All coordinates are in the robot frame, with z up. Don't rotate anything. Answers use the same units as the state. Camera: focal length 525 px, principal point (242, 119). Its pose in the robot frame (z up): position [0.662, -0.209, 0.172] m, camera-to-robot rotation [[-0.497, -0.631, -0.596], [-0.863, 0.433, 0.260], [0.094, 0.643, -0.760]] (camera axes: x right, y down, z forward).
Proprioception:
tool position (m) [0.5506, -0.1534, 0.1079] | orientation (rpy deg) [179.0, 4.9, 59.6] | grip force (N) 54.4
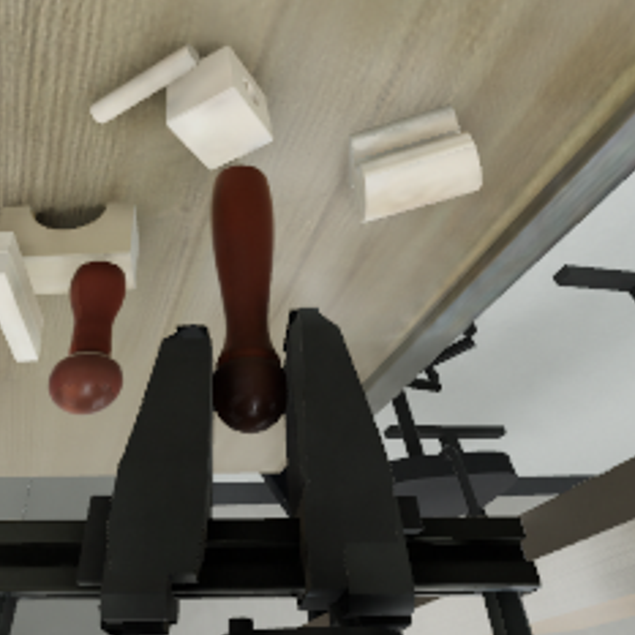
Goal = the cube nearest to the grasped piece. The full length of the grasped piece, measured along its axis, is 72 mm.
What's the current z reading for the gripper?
0.1079
